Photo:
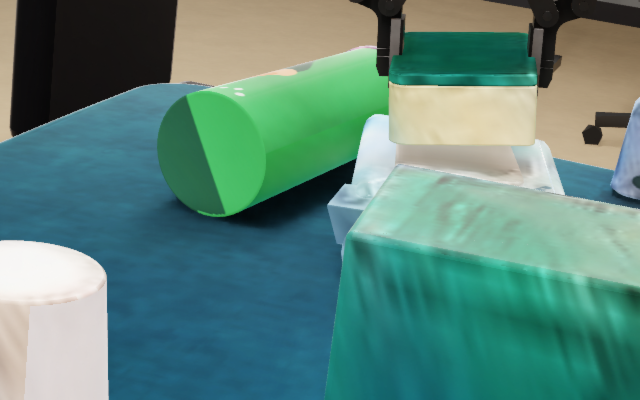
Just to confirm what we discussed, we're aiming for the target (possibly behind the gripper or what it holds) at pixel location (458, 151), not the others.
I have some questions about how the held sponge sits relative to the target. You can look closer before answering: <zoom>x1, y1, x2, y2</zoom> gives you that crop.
<zoom>360, 40, 570, 250</zoom>
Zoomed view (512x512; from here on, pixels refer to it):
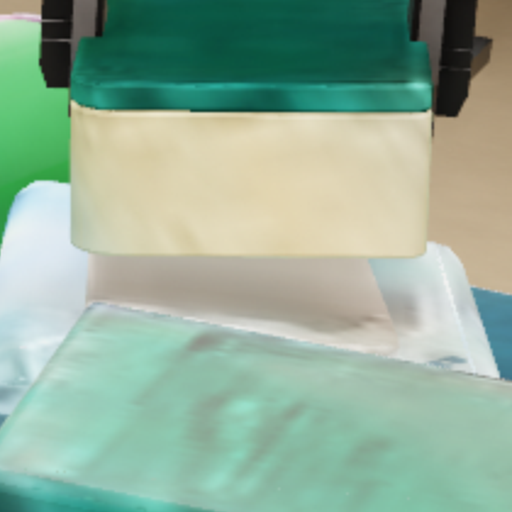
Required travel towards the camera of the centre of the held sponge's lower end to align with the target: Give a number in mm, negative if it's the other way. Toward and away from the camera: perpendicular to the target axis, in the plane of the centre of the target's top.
0.3
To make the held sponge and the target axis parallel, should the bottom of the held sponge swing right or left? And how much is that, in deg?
7° left
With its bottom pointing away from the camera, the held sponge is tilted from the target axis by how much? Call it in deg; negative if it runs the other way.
1
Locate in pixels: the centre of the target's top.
(238, 271)
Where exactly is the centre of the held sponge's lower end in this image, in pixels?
(250, 192)
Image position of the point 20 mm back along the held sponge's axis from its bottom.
(252, 103)
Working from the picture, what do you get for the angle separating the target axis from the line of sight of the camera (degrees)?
75
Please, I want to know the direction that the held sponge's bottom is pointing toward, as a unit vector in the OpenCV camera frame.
[0.01, 0.95, 0.31]
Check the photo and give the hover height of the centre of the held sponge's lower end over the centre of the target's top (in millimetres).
18.2
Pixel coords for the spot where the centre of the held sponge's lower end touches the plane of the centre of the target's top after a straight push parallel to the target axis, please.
(238, 271)
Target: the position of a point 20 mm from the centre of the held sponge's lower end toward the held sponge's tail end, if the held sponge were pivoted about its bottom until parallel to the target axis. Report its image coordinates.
(264, 104)
